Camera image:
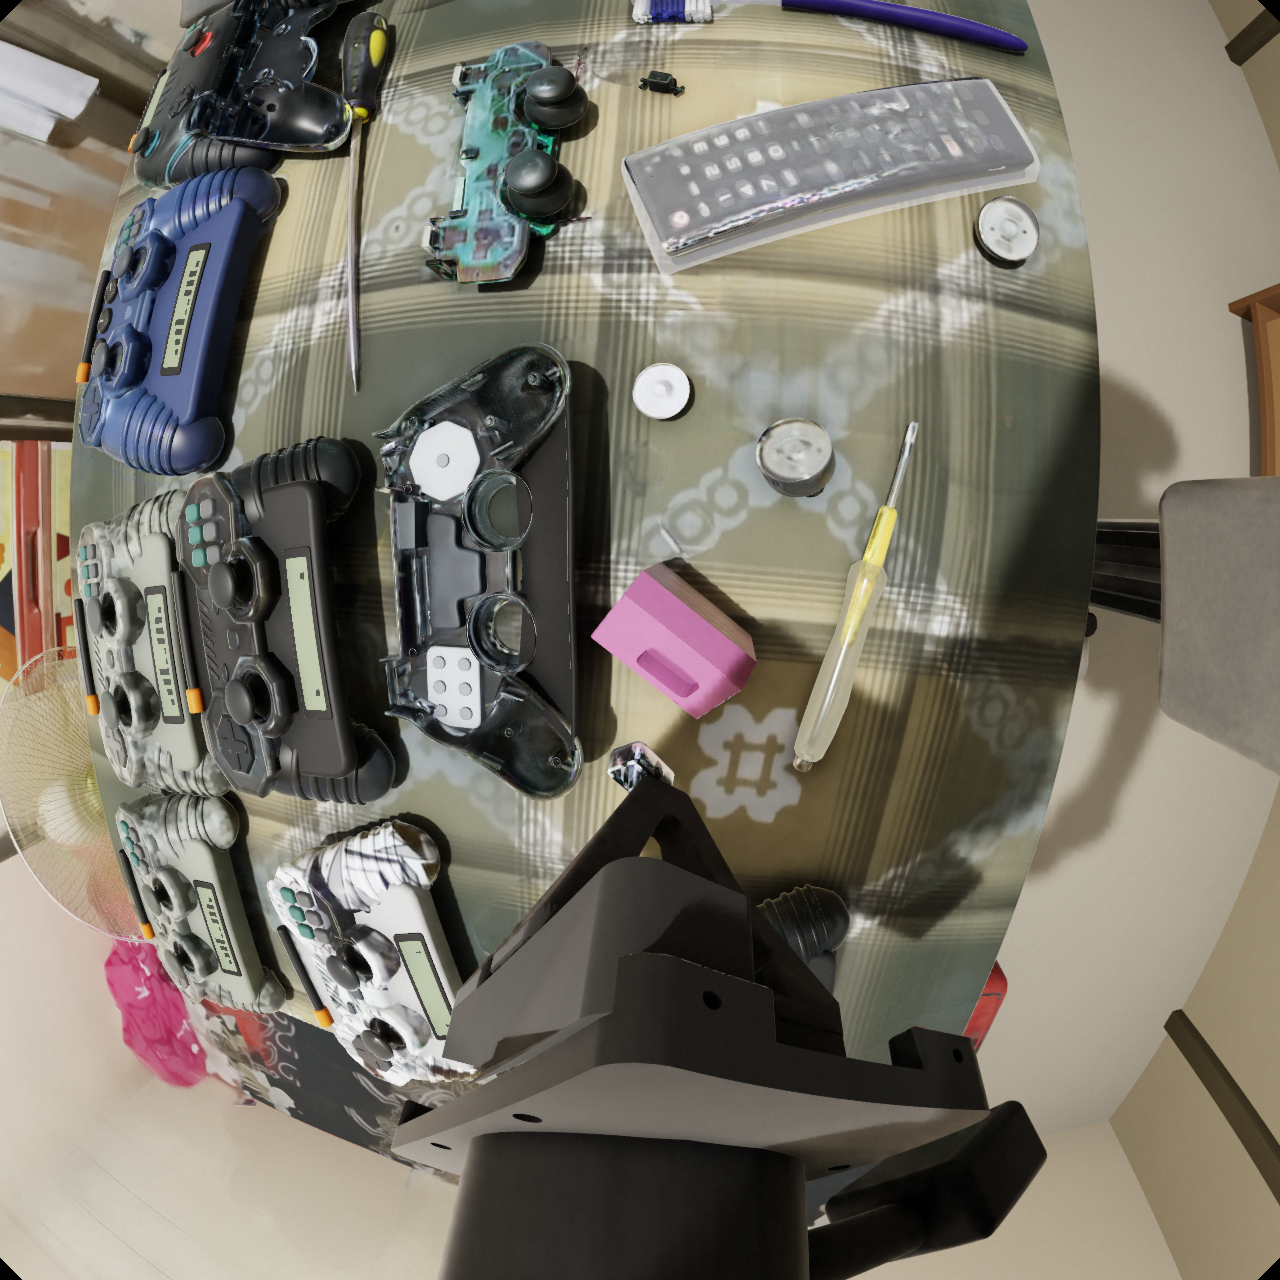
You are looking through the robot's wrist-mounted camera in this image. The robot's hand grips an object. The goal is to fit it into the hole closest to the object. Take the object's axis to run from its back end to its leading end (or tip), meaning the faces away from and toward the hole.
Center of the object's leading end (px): [642, 762]
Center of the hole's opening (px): [667, 673]
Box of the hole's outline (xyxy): [633, 644, 703, 700]
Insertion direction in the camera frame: [0.47, -0.67, 0.58]
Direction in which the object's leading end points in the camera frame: [0.03, -0.67, 0.74]
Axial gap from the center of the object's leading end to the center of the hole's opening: 30.9 mm
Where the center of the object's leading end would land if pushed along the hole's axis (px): [690, 683]
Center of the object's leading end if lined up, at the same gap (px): [618, 750]
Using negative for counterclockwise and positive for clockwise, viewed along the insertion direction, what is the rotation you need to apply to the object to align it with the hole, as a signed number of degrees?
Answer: -27°
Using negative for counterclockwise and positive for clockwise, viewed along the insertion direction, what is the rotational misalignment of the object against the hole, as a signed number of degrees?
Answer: +27°
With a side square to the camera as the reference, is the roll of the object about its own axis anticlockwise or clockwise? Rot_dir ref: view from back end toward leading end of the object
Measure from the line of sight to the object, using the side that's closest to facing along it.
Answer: Anticlockwise
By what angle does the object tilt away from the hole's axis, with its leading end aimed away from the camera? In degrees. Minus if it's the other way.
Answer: 15
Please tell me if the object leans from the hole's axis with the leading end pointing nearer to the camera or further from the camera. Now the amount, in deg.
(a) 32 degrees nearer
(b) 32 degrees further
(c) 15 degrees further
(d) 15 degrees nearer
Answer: c
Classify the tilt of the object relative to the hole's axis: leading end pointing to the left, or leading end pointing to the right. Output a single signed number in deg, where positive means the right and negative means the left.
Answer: -23
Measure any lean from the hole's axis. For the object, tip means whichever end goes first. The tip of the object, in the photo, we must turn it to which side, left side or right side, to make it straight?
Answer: right
